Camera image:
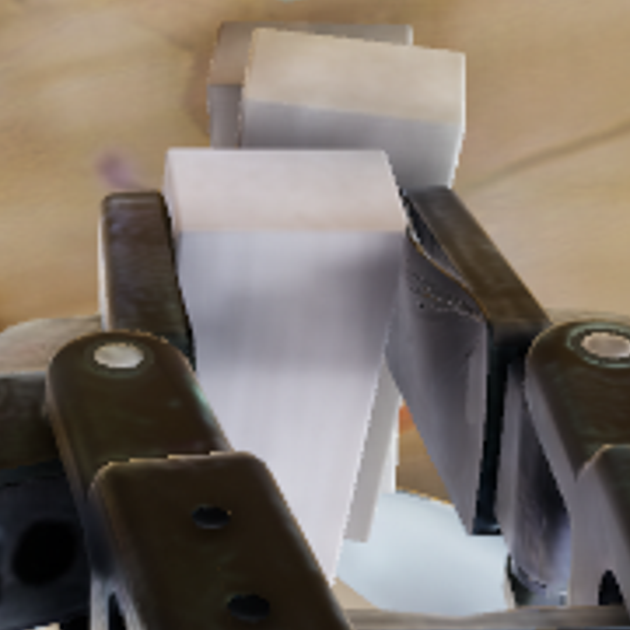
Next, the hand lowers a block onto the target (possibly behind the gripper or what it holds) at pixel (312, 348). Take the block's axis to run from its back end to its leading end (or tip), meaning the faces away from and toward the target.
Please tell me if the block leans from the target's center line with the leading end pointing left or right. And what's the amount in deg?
13 deg left
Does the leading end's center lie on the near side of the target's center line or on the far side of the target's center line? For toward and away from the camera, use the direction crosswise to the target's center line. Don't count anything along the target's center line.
Far side
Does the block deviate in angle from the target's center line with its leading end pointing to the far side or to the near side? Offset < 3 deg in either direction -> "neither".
neither
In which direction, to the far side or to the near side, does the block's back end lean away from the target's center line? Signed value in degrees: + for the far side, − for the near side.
-2
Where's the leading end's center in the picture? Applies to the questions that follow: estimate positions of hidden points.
(241, 384)
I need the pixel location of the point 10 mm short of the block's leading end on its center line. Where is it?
(251, 445)
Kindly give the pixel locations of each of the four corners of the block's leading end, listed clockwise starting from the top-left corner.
(165, 146), (385, 146), (300, 570), (128, 571)
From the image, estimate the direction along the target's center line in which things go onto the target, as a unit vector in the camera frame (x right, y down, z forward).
[0.20, -0.62, 0.76]
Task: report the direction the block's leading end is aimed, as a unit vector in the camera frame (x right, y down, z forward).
[-0.03, -0.61, 0.79]
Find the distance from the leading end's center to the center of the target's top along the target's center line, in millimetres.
4.4
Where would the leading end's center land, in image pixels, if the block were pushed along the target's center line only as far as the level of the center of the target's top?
(245, 359)
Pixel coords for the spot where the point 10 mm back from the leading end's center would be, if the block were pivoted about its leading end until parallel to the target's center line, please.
(232, 446)
